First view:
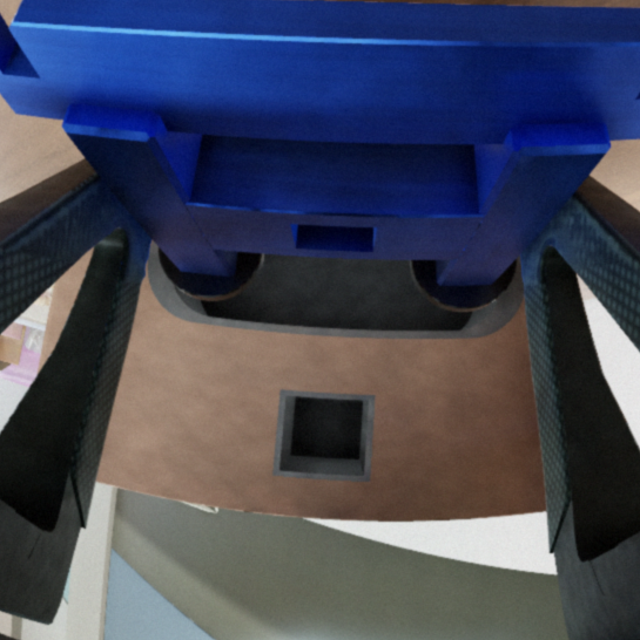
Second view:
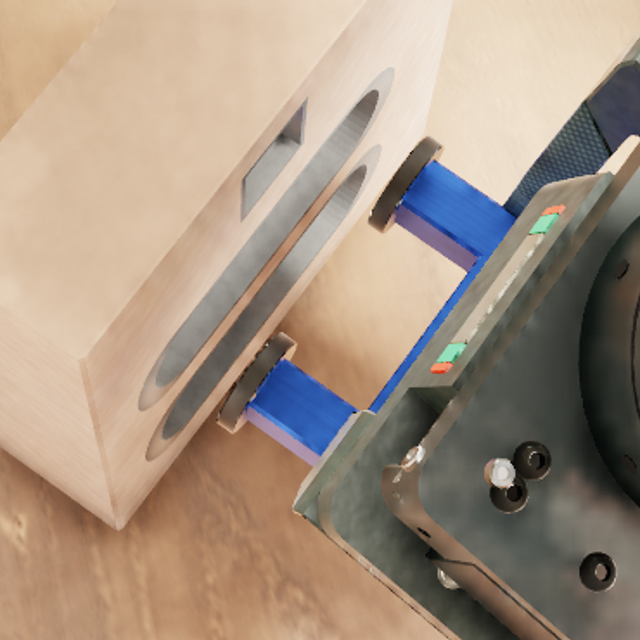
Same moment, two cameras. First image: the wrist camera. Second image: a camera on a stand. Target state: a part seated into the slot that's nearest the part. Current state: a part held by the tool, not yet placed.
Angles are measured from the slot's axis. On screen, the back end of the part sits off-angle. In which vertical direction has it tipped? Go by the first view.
Up

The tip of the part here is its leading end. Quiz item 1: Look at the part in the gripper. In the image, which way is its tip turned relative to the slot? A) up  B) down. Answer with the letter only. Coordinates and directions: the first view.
B
